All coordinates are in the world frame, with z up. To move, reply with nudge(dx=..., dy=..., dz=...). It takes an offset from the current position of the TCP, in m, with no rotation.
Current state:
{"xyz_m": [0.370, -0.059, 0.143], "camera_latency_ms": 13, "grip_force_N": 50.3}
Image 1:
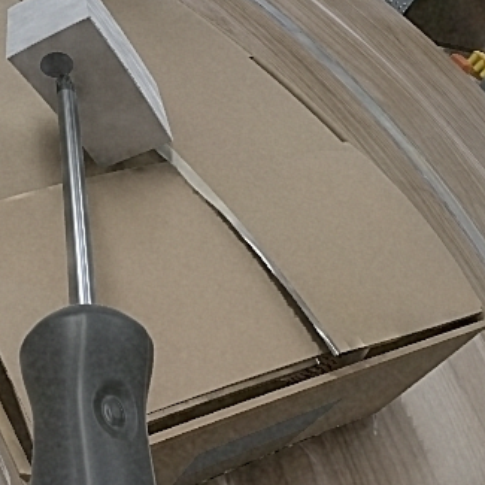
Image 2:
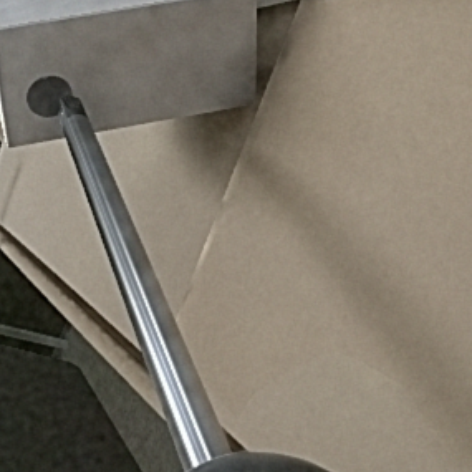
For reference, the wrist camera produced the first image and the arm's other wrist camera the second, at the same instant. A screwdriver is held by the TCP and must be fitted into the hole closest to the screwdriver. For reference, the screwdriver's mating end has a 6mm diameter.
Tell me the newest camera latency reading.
13 ms
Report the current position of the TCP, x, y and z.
[0.370, -0.059, 0.143]
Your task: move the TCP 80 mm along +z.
nudge(dx=0.000, dy=0.000, dz=0.080)
